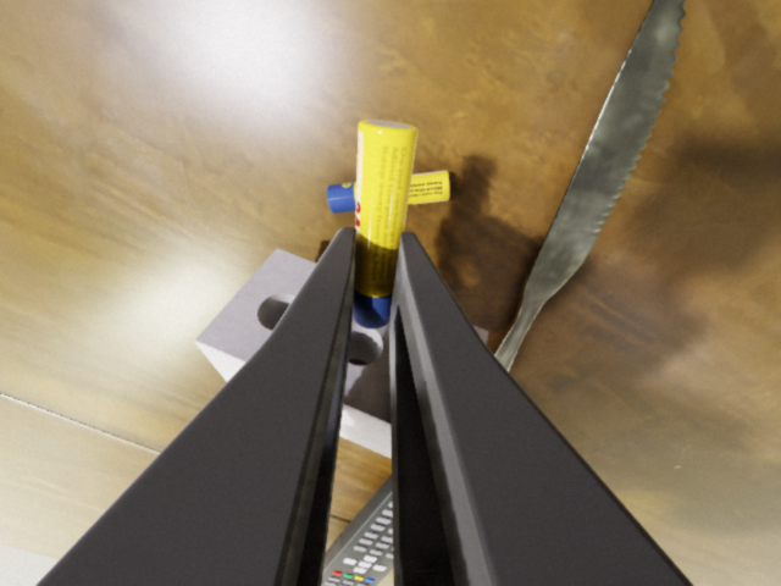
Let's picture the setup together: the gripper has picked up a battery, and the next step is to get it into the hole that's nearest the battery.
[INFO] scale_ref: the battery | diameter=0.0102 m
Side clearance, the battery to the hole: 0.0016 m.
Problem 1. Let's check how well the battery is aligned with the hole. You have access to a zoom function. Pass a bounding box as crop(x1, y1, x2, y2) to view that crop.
crop(240, 180, 500, 440)
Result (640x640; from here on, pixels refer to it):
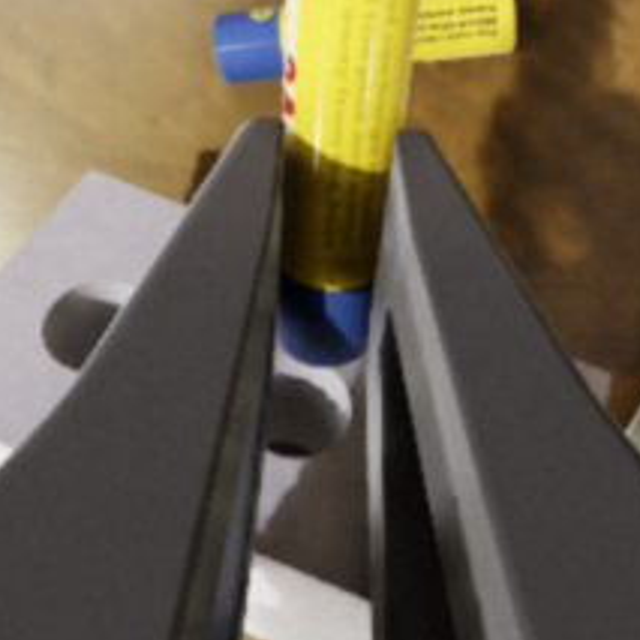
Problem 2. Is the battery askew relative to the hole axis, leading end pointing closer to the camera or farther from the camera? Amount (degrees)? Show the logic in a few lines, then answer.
Leading end at (323, 343)
30 mm back along its center line: (348, 63)
If it were straight, that would be at (371, 129)
The difference has a component of 73.2 px farther from the camera
At about 8.51 px/mm, that's 73.2 / 8.51 = 8.6 mm
Its back end leans asin(8.6 / 30) = 17° that way, so its leading end points closer to the camera
=> 17° closer
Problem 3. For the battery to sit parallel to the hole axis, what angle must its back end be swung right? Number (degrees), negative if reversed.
+5
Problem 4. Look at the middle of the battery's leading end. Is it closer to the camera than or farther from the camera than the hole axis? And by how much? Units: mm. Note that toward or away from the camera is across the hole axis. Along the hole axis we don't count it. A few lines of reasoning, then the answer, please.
Leading end at (323, 343), hole at (295, 405)
Gap along the axis ≈ 14.4 mm
Pushed straight in, it lands at (309, 404)
Its miss has a component of 3.6 px farther from the camera
Scale that way ≈ 7.56 px/mm
Offset = 3.6 / 7.56 = 0.5 mm
=> 0.5 mm farther
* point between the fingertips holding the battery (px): (333, 169)
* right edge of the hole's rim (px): (350, 415)
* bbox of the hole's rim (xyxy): [239, 356, 350, 458]
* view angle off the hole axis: 26°
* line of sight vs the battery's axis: 48°
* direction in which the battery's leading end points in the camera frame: [-0.10, 0.80, 0.59]
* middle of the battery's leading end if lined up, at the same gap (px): (307, 343)
